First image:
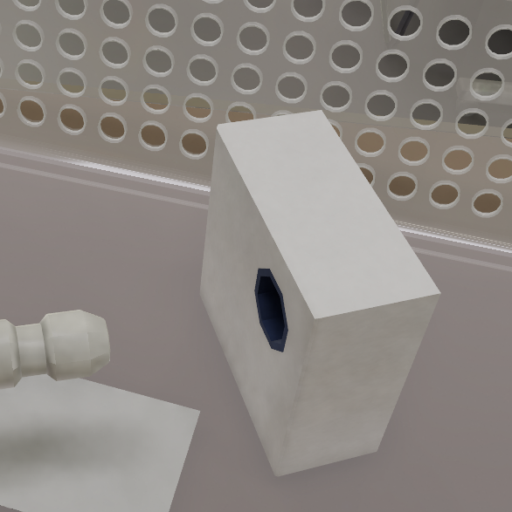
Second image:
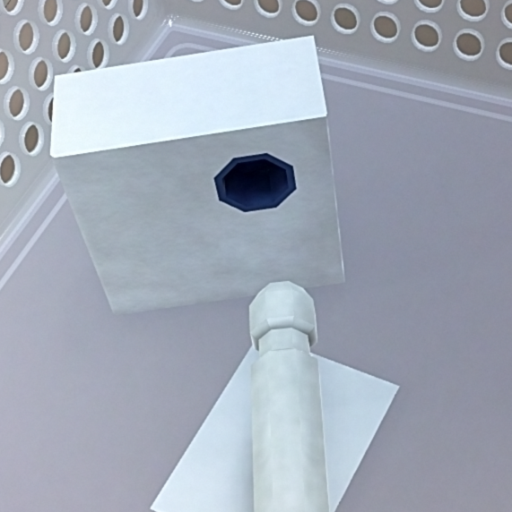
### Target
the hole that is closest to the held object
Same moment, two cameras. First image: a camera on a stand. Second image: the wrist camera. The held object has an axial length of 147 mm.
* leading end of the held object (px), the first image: [106, 339]
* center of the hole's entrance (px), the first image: [270, 309]
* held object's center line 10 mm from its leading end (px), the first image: [52, 347]
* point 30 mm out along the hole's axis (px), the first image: [126, 338]
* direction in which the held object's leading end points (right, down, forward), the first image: [0.96, -0.12, 0.25]
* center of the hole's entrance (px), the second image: [255, 183]
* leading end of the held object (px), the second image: [281, 294]
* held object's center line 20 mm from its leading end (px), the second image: [286, 380]
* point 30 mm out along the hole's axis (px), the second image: [267, 292]
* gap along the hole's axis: 35 mm
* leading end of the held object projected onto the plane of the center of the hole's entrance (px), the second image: [266, 165]
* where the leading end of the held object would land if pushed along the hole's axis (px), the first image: [278, 305]

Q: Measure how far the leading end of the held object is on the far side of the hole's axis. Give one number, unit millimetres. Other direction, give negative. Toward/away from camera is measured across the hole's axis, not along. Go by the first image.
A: -6

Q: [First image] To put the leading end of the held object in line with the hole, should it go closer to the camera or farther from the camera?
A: farther
